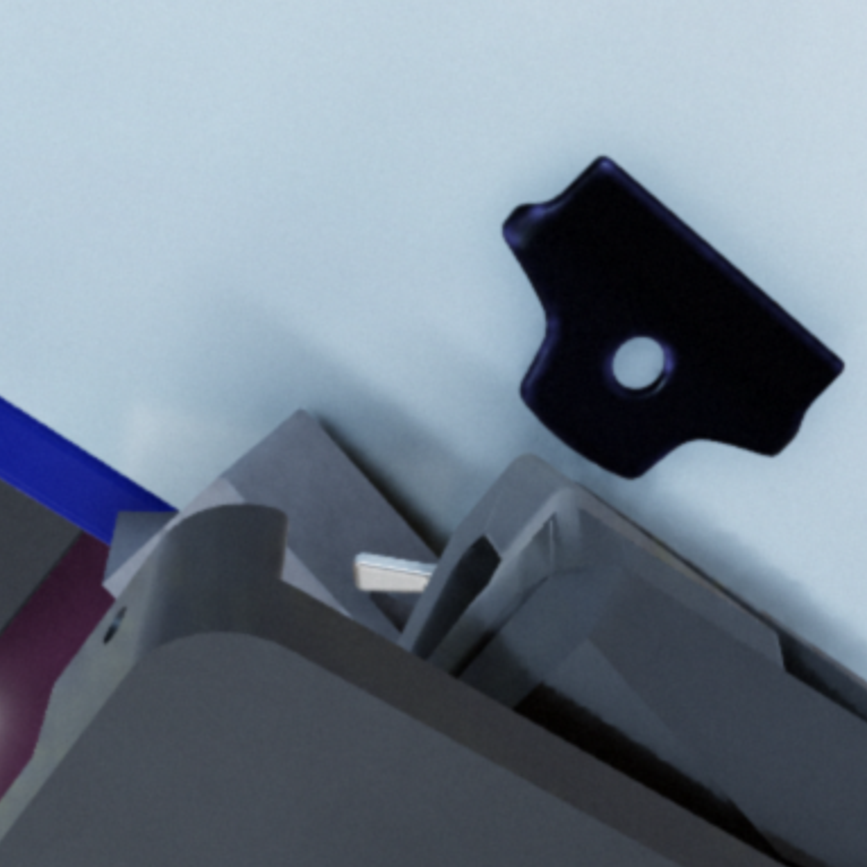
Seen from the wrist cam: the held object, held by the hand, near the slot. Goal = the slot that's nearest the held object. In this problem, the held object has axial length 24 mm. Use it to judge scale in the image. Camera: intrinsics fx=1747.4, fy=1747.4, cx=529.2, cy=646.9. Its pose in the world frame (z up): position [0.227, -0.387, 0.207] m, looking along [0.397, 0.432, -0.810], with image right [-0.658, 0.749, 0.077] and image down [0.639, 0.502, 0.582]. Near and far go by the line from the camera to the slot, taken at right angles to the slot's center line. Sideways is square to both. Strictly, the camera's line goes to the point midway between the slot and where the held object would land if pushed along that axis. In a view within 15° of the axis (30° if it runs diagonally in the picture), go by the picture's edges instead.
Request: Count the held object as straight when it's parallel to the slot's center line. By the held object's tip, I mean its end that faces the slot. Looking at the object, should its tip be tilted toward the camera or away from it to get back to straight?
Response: toward

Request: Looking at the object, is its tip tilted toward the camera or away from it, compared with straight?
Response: away

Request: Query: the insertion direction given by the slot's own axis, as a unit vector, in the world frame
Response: [0.96, 0.00, -0.29]

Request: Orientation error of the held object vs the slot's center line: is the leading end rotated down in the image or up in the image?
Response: down

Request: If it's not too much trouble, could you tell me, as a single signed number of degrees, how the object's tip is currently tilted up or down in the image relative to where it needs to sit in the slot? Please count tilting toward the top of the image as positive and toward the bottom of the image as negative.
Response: -3°

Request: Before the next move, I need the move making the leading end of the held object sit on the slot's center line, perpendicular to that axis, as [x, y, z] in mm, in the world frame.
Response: [-0.6, 6.1, -1.9]

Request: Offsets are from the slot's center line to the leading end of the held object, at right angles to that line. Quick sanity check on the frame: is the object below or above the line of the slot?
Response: Above

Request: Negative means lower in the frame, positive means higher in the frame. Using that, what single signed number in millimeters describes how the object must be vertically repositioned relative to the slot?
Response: -4.3 mm

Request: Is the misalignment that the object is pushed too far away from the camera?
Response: No

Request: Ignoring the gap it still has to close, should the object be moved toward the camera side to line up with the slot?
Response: No
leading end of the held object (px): (420, 627)
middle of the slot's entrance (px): (447, 650)
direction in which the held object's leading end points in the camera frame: [-0.58, 0.45, 0.68]
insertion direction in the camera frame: [-0.65, 0.45, 0.61]
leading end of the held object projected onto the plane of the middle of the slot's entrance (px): (407, 637)
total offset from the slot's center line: 6.5 mm
